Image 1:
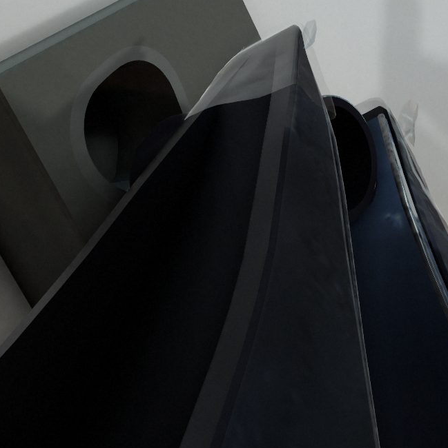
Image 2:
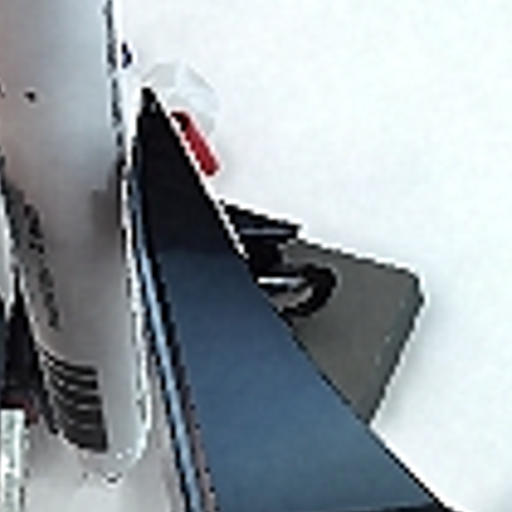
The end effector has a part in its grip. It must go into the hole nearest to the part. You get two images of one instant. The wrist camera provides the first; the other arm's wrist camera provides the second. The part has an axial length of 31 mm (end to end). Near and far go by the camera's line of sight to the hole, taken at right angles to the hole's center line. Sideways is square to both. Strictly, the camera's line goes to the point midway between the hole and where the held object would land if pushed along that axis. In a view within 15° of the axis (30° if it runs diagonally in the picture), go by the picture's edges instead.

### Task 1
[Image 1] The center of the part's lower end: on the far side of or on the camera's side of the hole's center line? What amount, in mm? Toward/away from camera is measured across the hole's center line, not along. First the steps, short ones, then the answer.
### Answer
Image 1: leading end at [172, 174], hole at [140, 125]
Image 2: leading end at [283, 296], hole at [306, 289]
Let g be the gap along the axis, d the offset away from image 1's camera, and s the offset downward in image 1
s ≈ 7.9 mm
In image 1 it looks 3.0 mm out along the axis: 0.6 g + 0.8 d - 0.04 s = 3.0
In image 2 it looks 1.6 mm out along the axis: 0.44 g - 0.85 d - 0.28 s = 1.6
Solving: g = 6.8 mm, d = -1.0 mm
Final answer: 1.0 mm to the camera's side
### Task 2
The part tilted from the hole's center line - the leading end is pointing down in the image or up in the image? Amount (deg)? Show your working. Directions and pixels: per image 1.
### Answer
Leading end at [172, 174]
30 mm back along its center line: [335, 152]
If it were straight, that would be at [335, 150]
The difference has a component of 1.7 px down in the image
At about 8.71 px/mm, that's 1.7 / 8.71 = 0.2 mm
Its rear end leans asin(0.2 / 30) = 0° that way
Final answer: 0 deg
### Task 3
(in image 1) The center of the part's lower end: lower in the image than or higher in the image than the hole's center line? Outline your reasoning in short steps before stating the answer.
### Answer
Leading end at [172, 174], hole at [140, 125]
Gap along the axis ≈ 6.8 mm
Pushed straight in, it lands at [143, 178]
Its miss has a component of 53.5 px down in the image
Scale that way ≈ 6.8 px/mm
Offset = 53.5 / 6.8 = 7.9 mm
Final answer: Lower
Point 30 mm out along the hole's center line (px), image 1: [285, 92]
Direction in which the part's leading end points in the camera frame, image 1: [-0.73, 0.18, 0.66]
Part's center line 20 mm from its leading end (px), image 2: [267, 271]
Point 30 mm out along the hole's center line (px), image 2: [286, 250]
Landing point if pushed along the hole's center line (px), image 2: [287, 304]
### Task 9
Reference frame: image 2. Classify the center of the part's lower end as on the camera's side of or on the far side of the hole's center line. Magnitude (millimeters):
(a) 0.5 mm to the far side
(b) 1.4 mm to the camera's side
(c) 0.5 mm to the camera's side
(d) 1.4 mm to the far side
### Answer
b
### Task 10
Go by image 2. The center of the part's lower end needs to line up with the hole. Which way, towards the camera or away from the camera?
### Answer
Away
